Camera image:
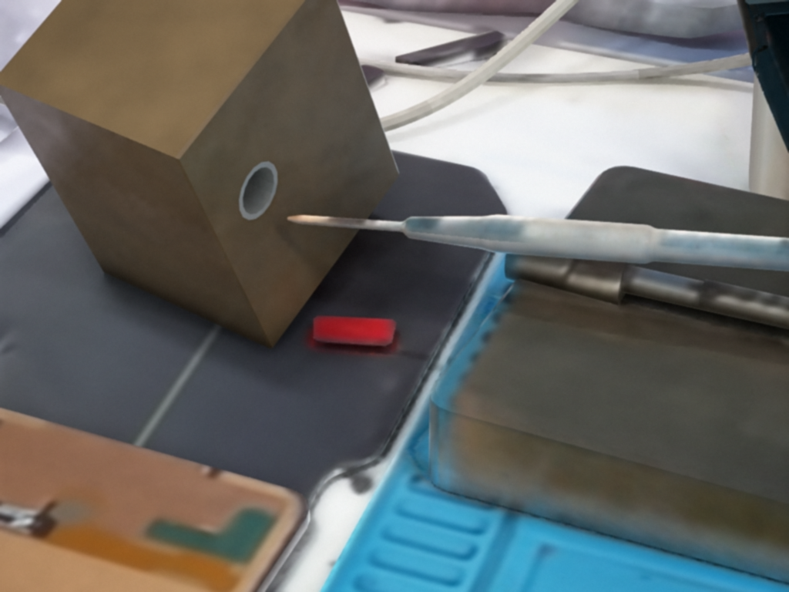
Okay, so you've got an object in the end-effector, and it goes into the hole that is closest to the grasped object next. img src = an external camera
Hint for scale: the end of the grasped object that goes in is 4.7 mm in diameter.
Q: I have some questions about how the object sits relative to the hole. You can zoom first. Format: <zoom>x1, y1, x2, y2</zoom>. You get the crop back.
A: <zoom>230, 140, 460, 370</zoom>
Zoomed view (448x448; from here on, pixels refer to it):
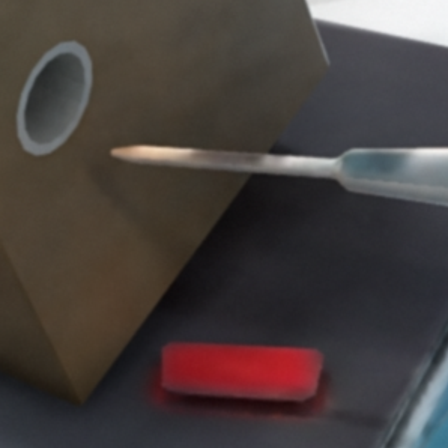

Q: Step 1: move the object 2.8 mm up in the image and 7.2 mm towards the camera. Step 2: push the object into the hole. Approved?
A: No. Swing the object's tail end 17° down in the image and 9° towards the camera, pivoting on its leading end. Then make that move, and push it straight in.
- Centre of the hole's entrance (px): [54, 98]
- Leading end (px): [111, 152]
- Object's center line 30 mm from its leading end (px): [400, 173]
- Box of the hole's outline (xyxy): [24, 52, 84, 144]
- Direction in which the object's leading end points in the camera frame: [-0.95, -0.08, 0.31]
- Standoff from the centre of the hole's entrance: 4.0 mm
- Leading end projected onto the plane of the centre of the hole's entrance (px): [79, 139]
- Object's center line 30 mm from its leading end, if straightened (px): [359, 257]
